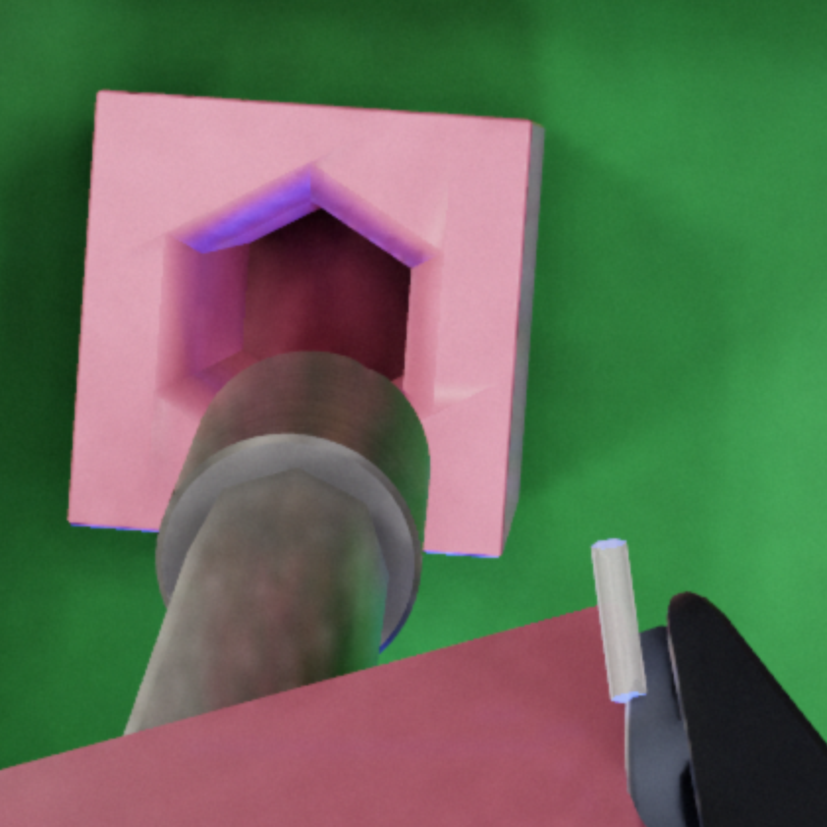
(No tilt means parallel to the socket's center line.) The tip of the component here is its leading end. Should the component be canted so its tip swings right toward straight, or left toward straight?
Right
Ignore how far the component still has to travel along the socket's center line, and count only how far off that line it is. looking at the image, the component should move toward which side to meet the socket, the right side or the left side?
the left side
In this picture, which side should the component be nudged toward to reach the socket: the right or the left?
It should be nudged toward the left.
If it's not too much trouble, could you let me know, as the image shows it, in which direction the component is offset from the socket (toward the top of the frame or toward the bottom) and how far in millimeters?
Toward the bottom of the frame, 4.8 mm
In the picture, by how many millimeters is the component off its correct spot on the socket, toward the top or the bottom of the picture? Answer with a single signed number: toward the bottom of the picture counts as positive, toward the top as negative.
+4.8 mm
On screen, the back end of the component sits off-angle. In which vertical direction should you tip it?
Up
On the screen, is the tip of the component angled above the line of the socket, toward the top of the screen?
Yes
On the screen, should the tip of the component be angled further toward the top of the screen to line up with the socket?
No
